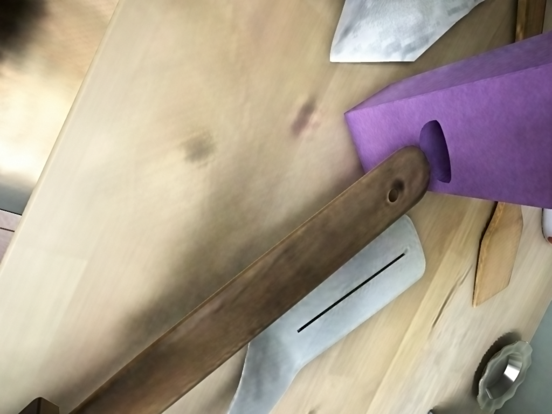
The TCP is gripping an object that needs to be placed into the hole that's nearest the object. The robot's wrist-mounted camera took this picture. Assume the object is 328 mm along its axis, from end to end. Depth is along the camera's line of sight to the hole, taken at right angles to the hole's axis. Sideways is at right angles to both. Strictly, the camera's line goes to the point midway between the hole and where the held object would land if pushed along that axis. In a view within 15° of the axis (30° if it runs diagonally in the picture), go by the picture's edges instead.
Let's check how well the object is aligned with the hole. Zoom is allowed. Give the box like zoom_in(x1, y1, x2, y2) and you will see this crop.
zoom_in(260, 60, 510, 310)
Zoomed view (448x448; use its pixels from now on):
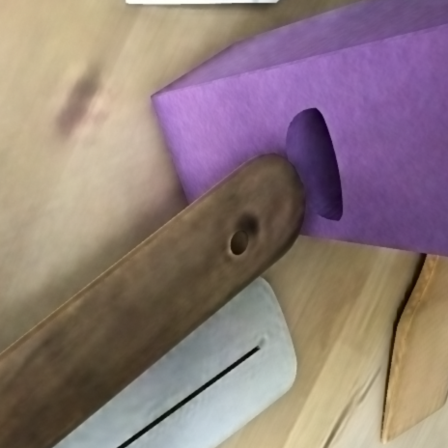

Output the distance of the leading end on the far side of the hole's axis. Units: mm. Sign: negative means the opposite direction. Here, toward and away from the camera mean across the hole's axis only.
9

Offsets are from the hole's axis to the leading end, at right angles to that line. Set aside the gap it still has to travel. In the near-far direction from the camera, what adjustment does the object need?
Move it nearer the camera.

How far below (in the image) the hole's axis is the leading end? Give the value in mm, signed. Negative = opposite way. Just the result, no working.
0

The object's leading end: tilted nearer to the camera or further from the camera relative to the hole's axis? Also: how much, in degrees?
Further, 1.1 degrees

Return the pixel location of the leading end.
[285, 188]

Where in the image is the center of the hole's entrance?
[312, 167]

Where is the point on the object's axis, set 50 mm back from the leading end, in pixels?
[145, 300]

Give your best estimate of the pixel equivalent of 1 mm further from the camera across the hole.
3.6

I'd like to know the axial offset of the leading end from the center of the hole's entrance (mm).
1 mm

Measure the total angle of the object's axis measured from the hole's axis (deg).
1.3 degrees
